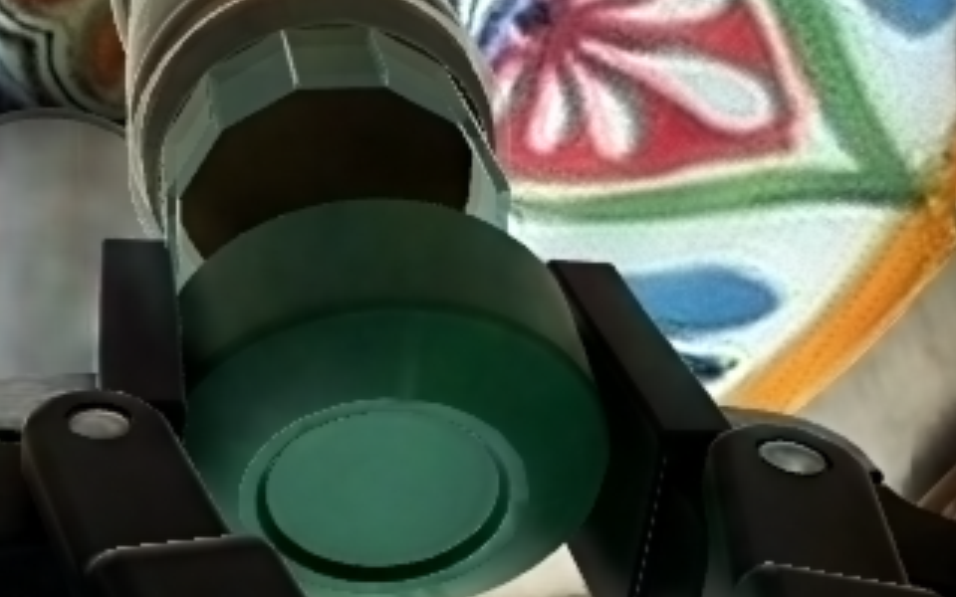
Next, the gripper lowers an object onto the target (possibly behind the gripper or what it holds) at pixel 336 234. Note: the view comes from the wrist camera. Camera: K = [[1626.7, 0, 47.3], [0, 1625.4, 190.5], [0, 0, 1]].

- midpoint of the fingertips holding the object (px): (339, 328)
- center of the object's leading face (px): (362, 357)
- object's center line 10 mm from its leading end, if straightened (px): (377, 414)
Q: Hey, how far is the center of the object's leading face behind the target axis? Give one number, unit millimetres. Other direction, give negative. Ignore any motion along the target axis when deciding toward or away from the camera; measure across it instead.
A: 10.2
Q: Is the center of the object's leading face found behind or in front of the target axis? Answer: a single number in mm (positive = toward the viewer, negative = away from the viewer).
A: -10.2
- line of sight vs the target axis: 28°
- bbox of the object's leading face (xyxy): [159, 197, 573, 495]
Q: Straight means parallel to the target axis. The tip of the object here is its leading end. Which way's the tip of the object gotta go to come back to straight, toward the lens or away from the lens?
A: Away
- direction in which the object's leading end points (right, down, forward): [0.06, -0.61, 0.79]
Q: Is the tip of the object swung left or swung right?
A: It's swung right.
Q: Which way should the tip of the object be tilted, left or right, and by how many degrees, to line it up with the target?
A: Left, 5 degrees
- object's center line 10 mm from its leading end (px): (372, 431)
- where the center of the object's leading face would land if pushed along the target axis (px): (353, 321)
